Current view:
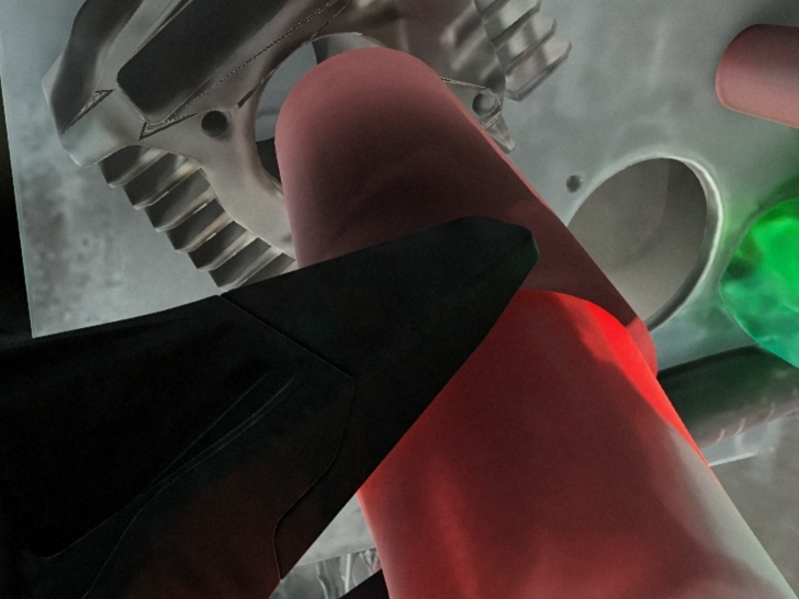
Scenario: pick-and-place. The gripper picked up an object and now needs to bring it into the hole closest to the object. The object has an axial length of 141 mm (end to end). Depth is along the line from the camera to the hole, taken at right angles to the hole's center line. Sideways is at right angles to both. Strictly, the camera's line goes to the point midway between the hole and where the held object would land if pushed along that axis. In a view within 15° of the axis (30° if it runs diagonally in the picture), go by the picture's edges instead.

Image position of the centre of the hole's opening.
(339, 124)
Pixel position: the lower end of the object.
(364, 135)
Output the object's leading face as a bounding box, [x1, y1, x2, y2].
[275, 47, 454, 213]
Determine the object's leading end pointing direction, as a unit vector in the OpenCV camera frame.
[-0.04, -0.50, 0.86]
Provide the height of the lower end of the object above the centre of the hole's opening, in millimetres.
12.4
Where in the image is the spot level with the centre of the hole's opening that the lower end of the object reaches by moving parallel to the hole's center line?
(344, 123)
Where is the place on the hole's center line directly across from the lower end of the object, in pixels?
(359, 135)
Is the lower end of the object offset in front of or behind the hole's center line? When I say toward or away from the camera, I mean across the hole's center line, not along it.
Behind
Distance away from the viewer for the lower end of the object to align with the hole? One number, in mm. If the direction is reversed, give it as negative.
-1.2
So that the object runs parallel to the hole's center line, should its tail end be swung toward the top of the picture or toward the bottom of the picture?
Up
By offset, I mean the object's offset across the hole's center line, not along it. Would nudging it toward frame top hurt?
Yes
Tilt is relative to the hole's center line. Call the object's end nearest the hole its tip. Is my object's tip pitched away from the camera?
Yes.
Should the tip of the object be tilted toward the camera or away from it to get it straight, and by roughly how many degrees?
Toward the camera, 8°
